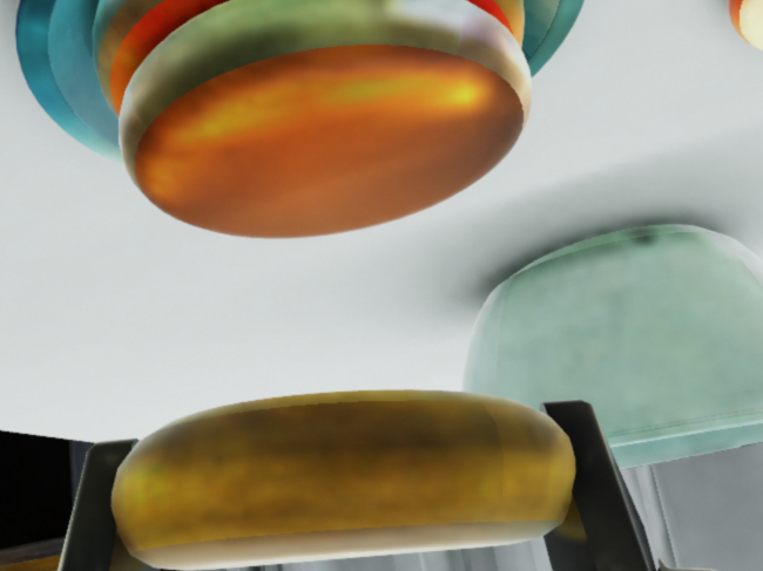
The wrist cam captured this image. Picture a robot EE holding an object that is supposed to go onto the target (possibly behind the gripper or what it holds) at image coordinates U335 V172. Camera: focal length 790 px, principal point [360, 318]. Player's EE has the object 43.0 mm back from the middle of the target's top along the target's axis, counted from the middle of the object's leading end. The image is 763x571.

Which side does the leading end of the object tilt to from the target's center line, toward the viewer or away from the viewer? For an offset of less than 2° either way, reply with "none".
none

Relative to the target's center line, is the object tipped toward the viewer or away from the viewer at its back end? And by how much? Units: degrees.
toward, 1°

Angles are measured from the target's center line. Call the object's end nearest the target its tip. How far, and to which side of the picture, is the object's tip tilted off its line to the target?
5° to the right

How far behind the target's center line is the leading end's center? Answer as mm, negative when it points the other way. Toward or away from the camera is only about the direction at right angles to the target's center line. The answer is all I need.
-4.0

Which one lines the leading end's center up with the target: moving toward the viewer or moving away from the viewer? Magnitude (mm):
away, 4.0 mm
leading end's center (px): [342, 422]
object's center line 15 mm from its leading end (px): [349, 526]
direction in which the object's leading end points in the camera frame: [-0.08, -0.95, 0.30]
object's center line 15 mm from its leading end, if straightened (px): [359, 525]
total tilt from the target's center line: 5°
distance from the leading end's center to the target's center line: 6.8 mm
